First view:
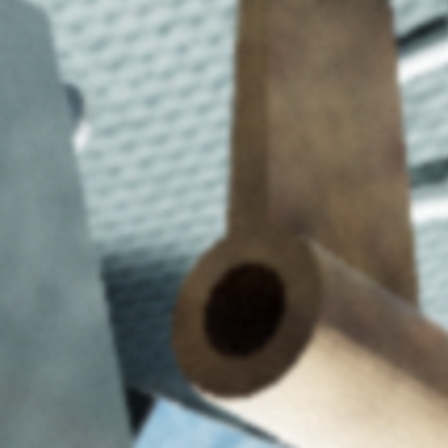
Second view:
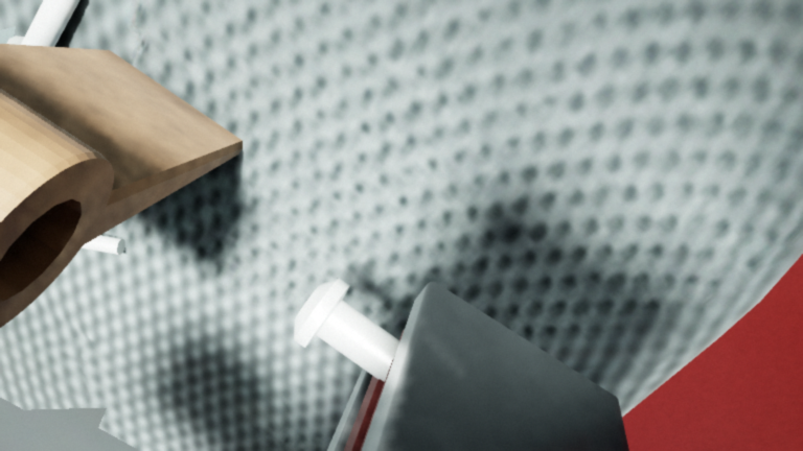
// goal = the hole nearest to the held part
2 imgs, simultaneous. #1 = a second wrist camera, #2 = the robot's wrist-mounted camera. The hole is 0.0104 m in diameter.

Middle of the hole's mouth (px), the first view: (243, 309)
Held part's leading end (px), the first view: (74, 127)
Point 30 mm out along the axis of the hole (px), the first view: (31, 181)
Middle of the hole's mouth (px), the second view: (37, 250)
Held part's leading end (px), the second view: (307, 302)
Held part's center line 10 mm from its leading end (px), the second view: (385, 357)
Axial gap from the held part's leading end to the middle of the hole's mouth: 21.8 mm
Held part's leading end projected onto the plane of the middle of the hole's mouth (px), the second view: (126, 184)
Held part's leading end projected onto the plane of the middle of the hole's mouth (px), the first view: (215, 217)
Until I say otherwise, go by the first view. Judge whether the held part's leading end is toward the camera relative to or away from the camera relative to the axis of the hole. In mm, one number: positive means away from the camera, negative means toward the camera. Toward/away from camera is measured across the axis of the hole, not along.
+10.1
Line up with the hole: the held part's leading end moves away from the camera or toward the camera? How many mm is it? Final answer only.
Toward, 10.1 mm
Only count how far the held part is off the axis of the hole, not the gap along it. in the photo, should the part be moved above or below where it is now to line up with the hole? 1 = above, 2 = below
2
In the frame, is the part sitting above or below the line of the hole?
Above
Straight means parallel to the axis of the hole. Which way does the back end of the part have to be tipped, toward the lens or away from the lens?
Away from the lens
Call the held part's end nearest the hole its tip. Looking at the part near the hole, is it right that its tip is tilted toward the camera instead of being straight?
No
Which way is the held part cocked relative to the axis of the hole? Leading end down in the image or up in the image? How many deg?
Up, 6°
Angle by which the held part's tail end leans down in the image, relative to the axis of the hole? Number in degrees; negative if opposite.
+6
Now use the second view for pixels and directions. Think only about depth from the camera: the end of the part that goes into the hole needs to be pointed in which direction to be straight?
Toward the camera
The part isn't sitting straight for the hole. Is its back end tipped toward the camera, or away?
Toward
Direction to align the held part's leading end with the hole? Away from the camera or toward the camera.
Toward
